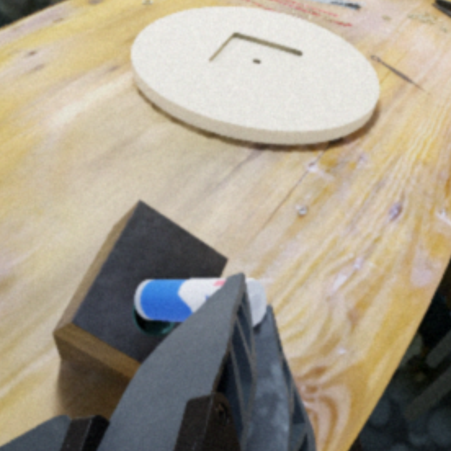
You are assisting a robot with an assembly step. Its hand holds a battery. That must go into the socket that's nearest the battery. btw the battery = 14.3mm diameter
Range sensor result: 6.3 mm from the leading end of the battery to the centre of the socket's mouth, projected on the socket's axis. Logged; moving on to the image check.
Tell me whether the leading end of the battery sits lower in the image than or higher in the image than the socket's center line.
Higher
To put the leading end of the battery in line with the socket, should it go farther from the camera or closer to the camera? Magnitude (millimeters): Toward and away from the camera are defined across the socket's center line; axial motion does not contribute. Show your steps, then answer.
Leading end at (148, 299), socket at (154, 314)
Gap along the axis ≈ 6.3 mm
Pushed straight in, it lands at (142, 302)
Its miss has a component of 6.2 px closer to the camera
Scale that way ≈ 2.44 px/mm
Offset = 6.2 / 2.44 = 2.5 mm
Answer: Farther, 2.5 mm
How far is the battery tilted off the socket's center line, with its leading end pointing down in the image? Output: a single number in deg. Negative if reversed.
-16
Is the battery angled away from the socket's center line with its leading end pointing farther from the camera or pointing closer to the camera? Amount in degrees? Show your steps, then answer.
Leading end at (148, 299)
30 mm back along its center line: (207, 301)
If it were straight, that would be at (184, 282)
The difference has a component of 16.9 px farther from the camera
At about 2.78 px/mm, that's 16.9 / 2.78 = 6.1 mm
Its tail end leans asin(6.1 / 30) = 12° that way, so its leading end points closer to the camera
Answer: Closer, 12°
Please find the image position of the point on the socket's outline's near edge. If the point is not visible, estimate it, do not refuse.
(136, 321)
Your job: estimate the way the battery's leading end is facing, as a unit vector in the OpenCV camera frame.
[-0.62, 0.05, 0.78]
